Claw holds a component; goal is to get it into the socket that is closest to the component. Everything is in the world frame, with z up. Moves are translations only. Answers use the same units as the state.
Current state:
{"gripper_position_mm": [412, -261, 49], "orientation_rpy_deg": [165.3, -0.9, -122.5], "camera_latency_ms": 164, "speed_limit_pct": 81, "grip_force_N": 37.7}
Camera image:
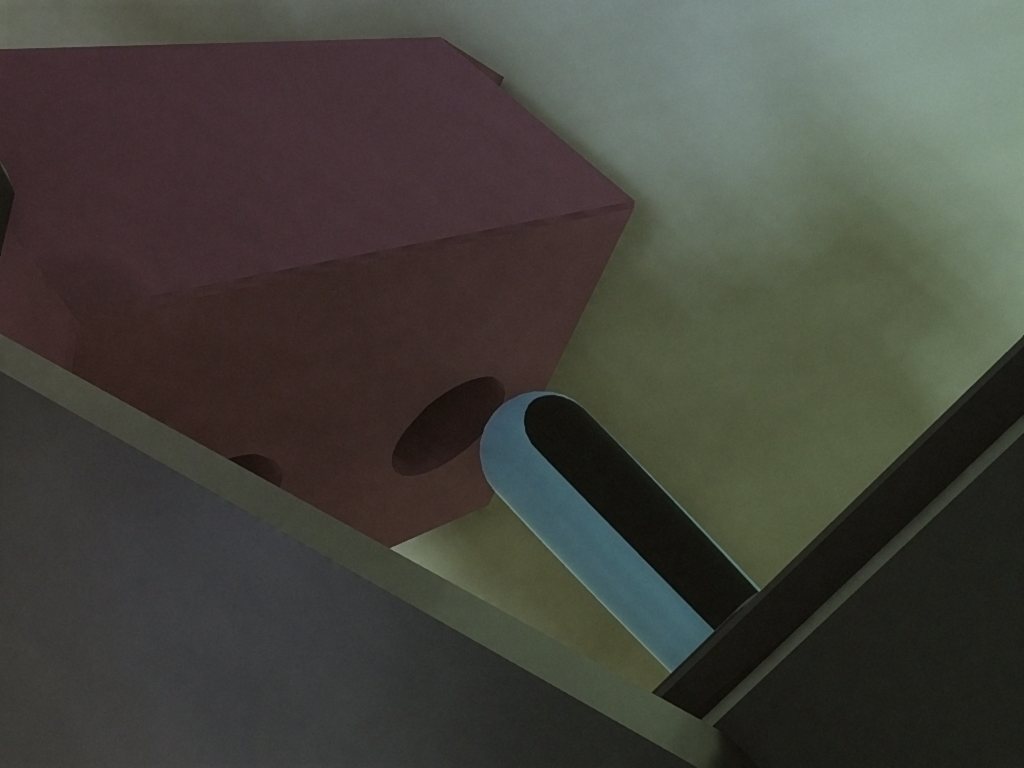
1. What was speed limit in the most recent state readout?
81%
